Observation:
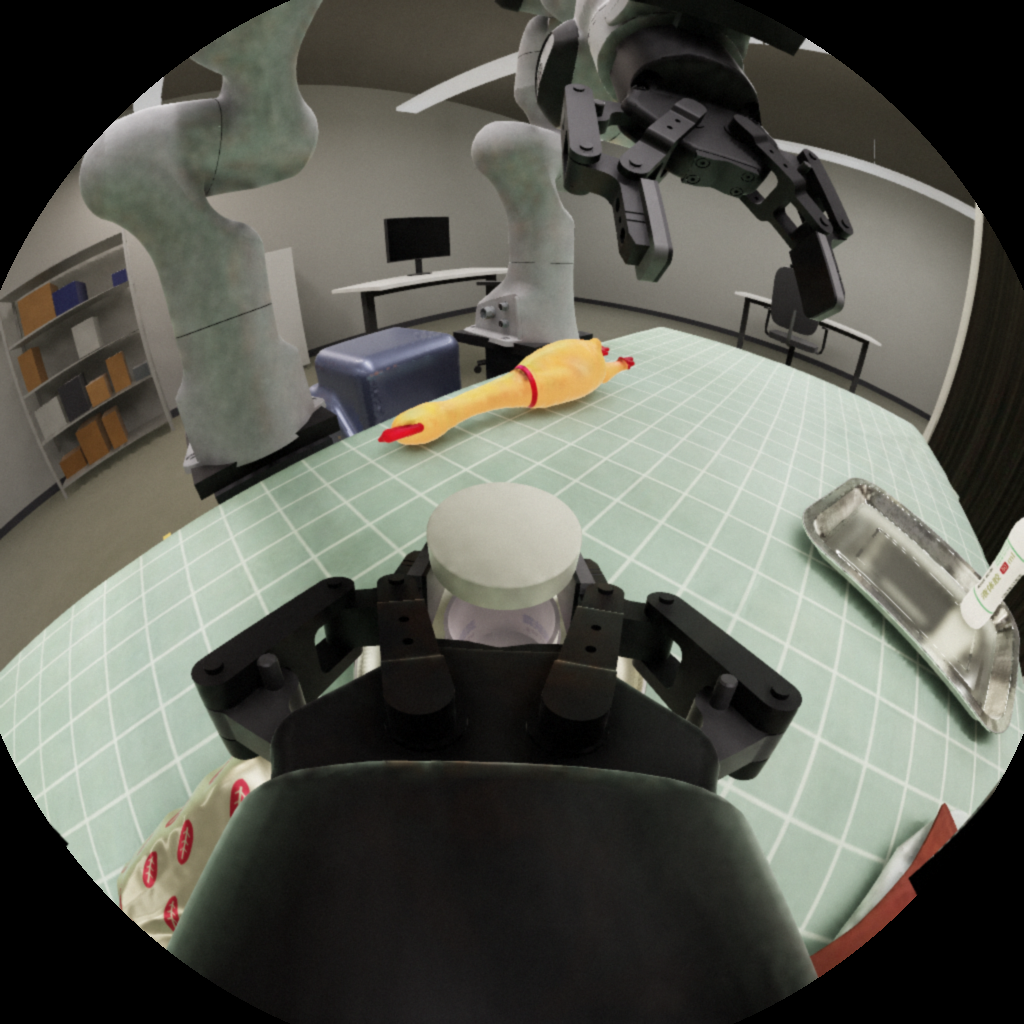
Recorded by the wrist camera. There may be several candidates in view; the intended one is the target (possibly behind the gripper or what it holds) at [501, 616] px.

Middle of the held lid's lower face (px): [503, 550]
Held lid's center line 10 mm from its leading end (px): [504, 529]
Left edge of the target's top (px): [442, 618]
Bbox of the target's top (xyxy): [443, 573, 560, 667]
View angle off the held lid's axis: 45°
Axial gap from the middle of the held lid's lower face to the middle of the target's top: 0.0260 m
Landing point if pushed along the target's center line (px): [505, 596]

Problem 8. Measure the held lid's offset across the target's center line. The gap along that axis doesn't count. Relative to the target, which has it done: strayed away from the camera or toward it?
away

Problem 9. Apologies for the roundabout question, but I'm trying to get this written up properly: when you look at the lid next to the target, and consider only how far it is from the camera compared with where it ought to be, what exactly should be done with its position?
Move it closer to the camera

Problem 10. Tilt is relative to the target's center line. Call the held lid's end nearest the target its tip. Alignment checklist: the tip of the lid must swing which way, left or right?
right

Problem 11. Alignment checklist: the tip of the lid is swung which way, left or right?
left
